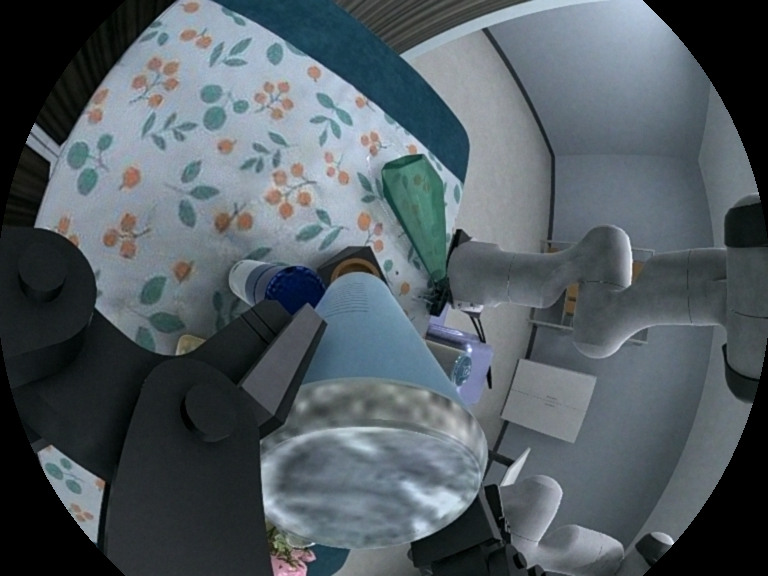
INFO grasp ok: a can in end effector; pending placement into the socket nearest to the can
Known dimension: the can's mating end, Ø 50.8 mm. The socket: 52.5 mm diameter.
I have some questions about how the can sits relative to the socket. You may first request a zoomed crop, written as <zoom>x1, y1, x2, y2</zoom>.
<zoom>180, 226, 530, 576</zoom>
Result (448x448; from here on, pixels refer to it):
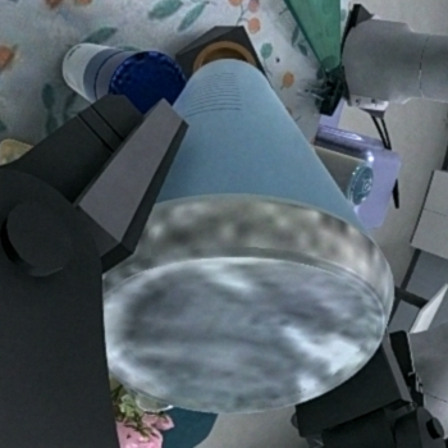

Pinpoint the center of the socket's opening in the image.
[225, 73]

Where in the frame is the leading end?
[228, 104]

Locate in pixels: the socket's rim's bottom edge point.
[225, 100]

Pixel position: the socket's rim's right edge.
[251, 73]

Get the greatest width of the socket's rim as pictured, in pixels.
53

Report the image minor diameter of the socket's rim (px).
52

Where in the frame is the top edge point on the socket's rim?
[224, 47]

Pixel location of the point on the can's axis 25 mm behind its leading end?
[228, 118]

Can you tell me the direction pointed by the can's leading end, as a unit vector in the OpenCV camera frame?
[-0.10, -0.19, 0.98]

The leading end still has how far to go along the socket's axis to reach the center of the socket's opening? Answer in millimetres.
Hard to tell from nearly end-on: roughly 137 to 172 mm. A look from the side would settle it.

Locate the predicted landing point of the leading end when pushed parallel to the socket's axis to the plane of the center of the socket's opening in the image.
[225, 74]

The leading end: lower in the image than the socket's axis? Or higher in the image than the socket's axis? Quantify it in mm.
0.6 mm lower

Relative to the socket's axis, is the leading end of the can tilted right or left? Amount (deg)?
1° right

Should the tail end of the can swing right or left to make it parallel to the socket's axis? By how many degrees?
1° right

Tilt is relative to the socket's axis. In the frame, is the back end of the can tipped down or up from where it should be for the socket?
down
